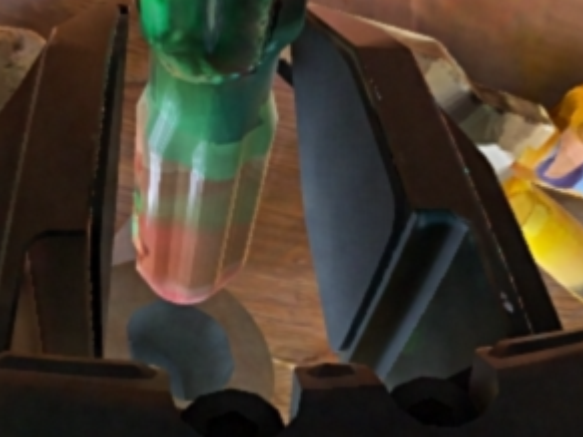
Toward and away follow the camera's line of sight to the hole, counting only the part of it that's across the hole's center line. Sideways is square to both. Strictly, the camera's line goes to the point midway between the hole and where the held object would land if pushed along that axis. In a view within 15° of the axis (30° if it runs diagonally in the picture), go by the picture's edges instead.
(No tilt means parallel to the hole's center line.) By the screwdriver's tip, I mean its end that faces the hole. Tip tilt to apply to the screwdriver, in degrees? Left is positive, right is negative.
+18°
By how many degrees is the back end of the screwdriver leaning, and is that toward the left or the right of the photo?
18°, toward the left.
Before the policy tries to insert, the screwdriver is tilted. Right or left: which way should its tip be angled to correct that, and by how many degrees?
Left, 18 degrees
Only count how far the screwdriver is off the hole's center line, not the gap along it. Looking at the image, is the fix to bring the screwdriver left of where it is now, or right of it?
The fix is to bring it right.
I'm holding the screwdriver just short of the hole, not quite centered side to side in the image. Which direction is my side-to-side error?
Leftward.
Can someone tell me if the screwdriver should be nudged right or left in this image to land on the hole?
It should be nudged right.
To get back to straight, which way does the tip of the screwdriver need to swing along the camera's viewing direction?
Toward the camera
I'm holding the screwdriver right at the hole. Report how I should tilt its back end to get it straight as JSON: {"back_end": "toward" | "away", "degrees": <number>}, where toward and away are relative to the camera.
{"back_end": "away", "degrees": 18}
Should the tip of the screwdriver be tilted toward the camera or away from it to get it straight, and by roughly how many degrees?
Toward the camera, 18°
